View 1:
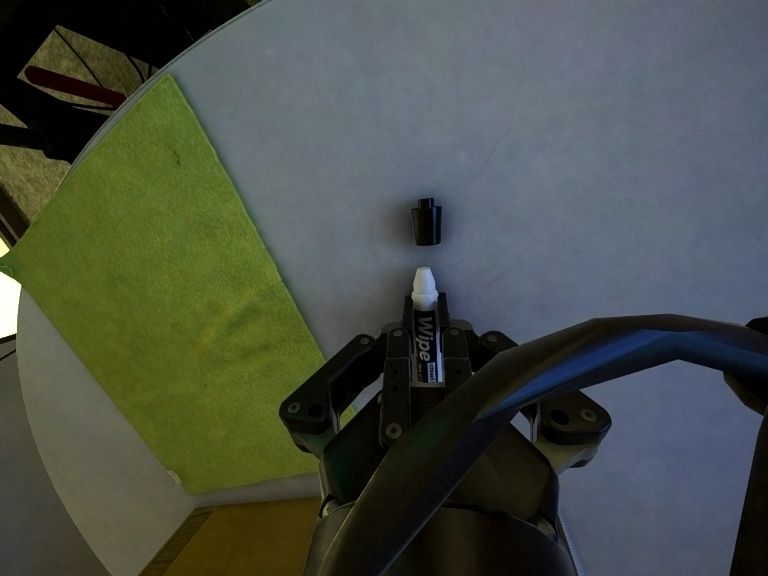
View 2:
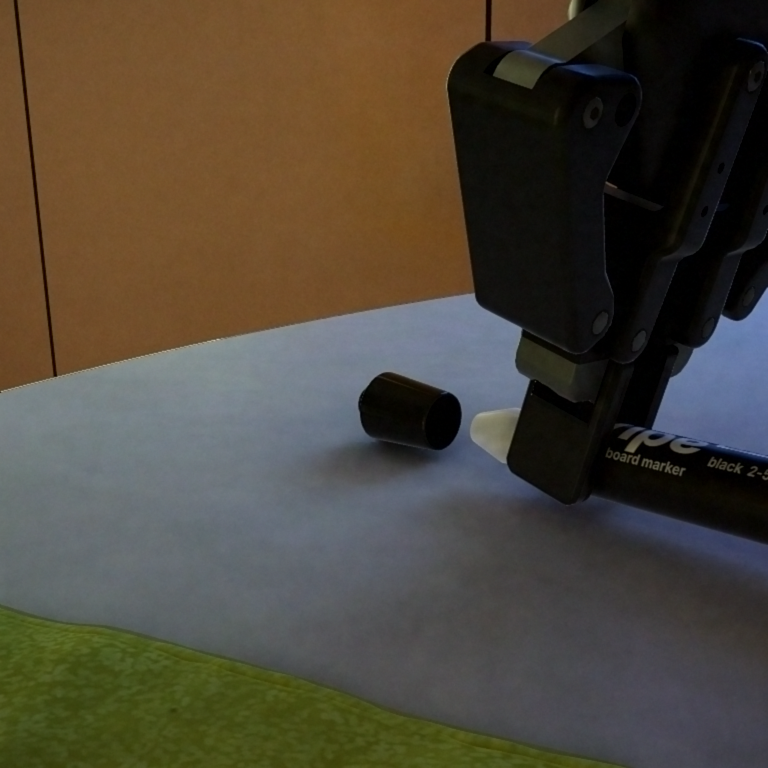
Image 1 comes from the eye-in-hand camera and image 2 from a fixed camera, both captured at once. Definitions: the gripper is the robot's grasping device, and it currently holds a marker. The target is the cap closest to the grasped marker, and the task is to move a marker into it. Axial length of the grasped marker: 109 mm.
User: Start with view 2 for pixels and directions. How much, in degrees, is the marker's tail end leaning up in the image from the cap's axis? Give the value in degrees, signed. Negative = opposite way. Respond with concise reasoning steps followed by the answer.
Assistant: Leading end at (479, 427)
50 mm back along its center line: (649, 470)
If it were straight, that would be at (650, 474)
The difference has a component of 3.4 px up in the image
At about 4.34 px/mm, that's 3.4 / 4.34 = 0.8 mm
Its tail end leans asin(0.8 / 50) = 1° that way, so its leading end points down in the image
So: 1

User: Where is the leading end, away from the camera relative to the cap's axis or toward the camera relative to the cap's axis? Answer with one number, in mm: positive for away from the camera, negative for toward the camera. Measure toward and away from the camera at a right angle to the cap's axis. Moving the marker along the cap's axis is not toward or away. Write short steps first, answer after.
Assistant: View 2: leading end at (479, 427), cap at (443, 421)
View 1: leading end at (423, 268), cap at (428, 243)
Let g be the gap along the axis, d the offset away from view 2's camera, and s the offset downward in view 2
s ≈ -1.1 mm
In view 2 it looks 9.7 mm out along the axis: 0.79 g + 0.61 d = 9.7
In view 1 it looks -3.8 mm across the axis (right is positive): 0.95 d - 0.32 s = -3.8
Solving: g = 15.7 mm, d = -4.4 mm
So: -4.4

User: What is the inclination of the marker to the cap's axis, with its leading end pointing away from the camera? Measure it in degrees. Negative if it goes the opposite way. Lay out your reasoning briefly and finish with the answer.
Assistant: If it were straight, the marker would be seen about 54° from end-on
It's seen about 53° from end-on
Its tail end leans 54 - 53 = 1° toward the camera, so its leading end points away from the camera
So: 1
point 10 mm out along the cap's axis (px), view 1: (428, 258)
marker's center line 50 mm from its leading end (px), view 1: (426, 336)
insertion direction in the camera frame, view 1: [-0.10, -0.95, -0.31]
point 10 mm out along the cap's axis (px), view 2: (471, 429)
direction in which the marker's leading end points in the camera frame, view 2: [-0.72, -0.17, 0.67]
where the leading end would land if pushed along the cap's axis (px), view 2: (434, 415)
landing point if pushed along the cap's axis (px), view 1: (422, 244)

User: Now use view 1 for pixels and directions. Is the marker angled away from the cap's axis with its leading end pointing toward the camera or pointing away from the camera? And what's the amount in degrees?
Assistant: away, 1°
